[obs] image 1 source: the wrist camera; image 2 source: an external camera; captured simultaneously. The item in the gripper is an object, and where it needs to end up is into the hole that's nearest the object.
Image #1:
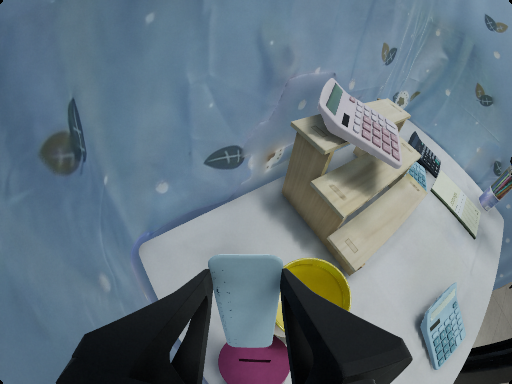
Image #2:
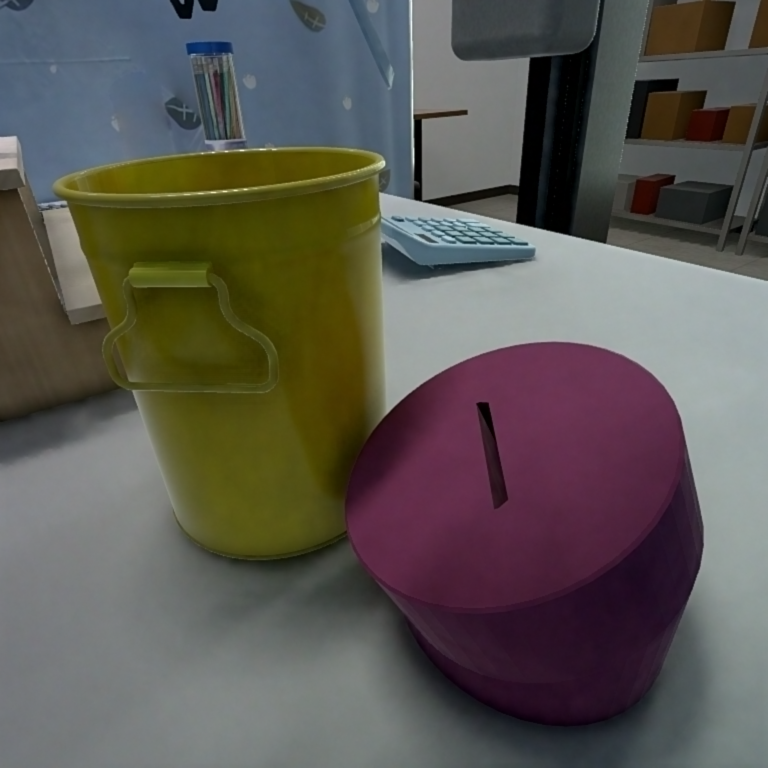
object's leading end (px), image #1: [249, 347]
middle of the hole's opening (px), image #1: [254, 360]
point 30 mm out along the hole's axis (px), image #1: [253, 353]
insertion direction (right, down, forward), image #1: [0.02, 0.88, 0.48]
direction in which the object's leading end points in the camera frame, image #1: [0.00, 0.88, 0.48]
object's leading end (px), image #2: [392, 81]
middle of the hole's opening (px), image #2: [490, 448]
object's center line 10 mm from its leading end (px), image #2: [364, 16]
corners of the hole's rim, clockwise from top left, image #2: [476, 403], [488, 399], [509, 505], [494, 509]
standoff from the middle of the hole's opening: 87.8 mm
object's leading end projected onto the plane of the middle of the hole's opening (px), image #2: [542, 435]
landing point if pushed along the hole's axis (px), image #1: [252, 370]
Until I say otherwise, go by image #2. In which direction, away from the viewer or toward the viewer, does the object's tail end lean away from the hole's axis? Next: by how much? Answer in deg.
1 deg away
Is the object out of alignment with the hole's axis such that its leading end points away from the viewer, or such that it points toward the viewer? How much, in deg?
1 deg toward
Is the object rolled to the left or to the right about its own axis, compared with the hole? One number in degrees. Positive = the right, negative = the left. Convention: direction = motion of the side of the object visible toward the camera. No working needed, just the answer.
4
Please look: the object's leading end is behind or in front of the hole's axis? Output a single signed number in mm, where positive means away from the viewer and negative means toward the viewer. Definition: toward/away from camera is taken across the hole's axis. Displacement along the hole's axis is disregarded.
-3.1
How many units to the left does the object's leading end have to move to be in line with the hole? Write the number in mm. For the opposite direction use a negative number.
13.5
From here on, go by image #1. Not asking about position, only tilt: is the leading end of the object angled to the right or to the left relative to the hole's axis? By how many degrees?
1 deg left
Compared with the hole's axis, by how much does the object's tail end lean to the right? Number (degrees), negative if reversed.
1
